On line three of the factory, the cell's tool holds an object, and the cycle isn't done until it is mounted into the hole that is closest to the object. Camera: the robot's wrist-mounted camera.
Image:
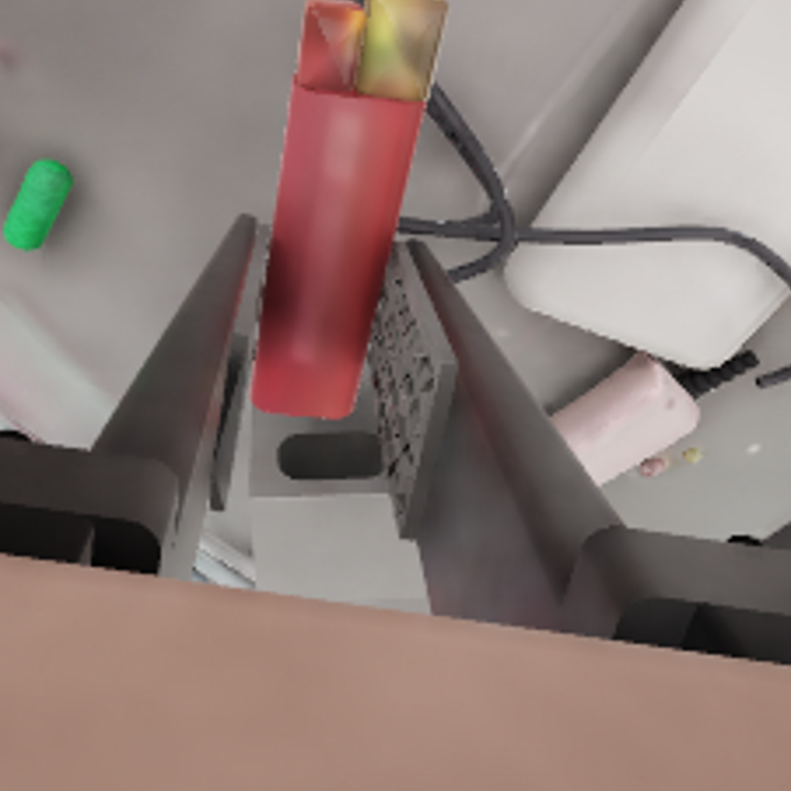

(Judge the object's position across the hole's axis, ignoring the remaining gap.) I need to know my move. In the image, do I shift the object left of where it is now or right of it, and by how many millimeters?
Right of it, 6.3 mm

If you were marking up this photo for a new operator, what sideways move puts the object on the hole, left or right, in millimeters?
Right, 6.3 mm

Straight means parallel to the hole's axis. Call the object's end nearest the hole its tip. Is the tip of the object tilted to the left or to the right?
The tip is tilted to the left.

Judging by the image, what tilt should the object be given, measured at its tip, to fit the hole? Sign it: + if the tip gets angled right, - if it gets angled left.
9°
